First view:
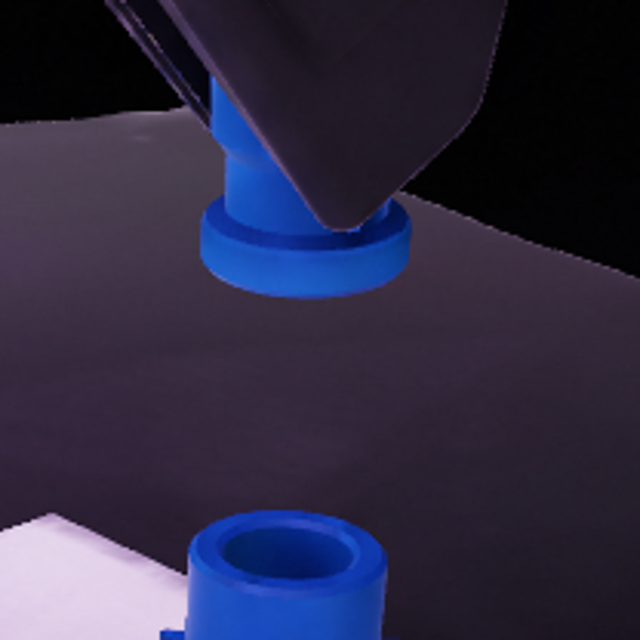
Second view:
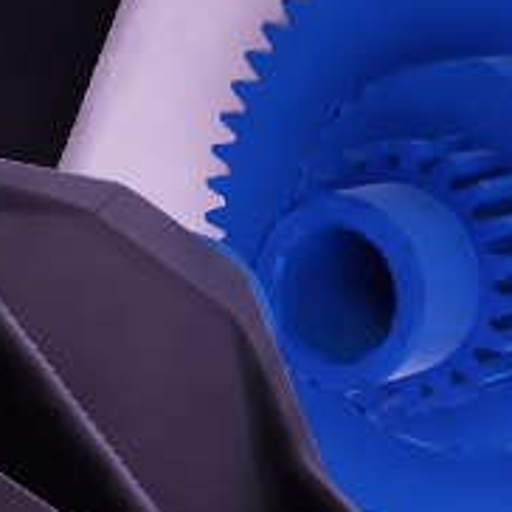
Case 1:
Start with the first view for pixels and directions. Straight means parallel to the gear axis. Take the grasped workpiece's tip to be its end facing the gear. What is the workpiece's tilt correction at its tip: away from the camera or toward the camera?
The tip needs 6° toward the camera.
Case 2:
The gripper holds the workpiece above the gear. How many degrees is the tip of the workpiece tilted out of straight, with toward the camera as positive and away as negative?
-6°
